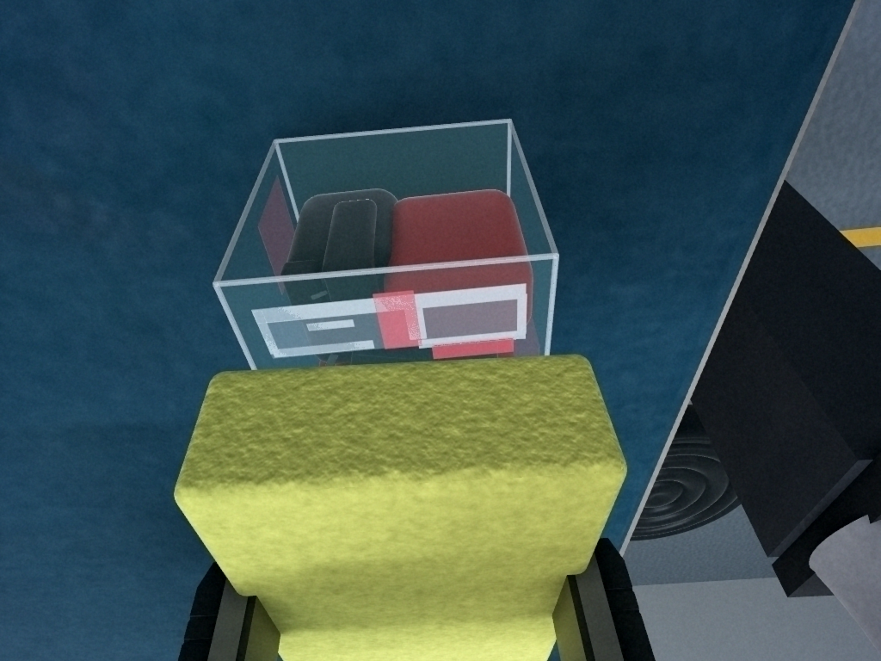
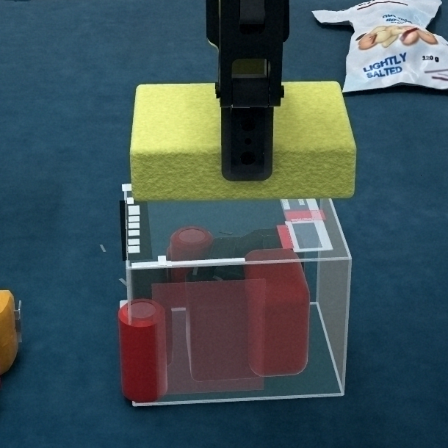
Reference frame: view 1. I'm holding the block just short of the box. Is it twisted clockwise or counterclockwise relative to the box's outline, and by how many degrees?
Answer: Clockwise, 3.7 degrees.

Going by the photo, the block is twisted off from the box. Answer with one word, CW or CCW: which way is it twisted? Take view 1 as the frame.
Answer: CW

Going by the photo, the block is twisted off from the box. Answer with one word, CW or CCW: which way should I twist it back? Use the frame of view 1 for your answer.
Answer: CCW

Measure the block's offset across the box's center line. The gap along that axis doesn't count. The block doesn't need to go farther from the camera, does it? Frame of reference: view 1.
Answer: Yes, it does.

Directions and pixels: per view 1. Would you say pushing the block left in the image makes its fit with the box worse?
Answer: No

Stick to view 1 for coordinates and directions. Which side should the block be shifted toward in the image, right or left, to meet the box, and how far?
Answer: Left, 0.9 mm
